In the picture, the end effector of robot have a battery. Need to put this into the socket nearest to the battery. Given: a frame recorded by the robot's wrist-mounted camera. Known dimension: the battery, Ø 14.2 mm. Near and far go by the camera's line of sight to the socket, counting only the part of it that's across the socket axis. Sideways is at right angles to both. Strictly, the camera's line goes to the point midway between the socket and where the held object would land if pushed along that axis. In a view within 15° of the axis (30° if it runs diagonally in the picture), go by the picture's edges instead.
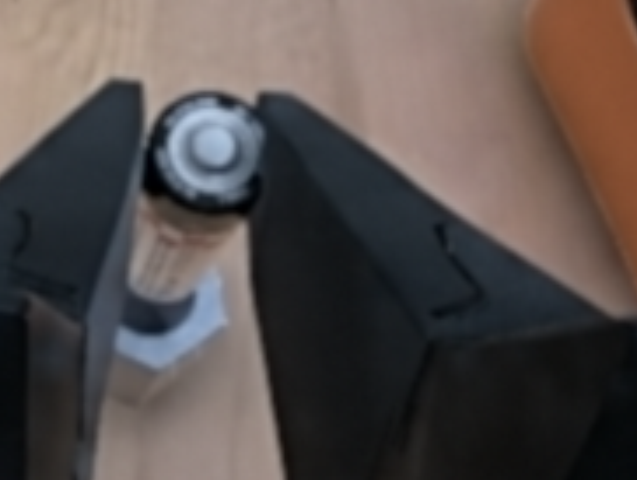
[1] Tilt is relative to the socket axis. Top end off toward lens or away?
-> toward
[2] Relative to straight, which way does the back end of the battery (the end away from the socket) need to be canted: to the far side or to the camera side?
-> Far side
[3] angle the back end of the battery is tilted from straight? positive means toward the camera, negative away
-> +7.0°
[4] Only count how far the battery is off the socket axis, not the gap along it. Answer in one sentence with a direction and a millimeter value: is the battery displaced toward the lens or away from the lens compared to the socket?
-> It is displaced 3 mm toward the lens.
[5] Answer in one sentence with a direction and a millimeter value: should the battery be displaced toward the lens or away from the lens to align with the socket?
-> It should be displaced 3 mm away from the lens.
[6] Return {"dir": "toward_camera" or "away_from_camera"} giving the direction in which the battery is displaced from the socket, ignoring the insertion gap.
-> {"dir": "toward_camera"}
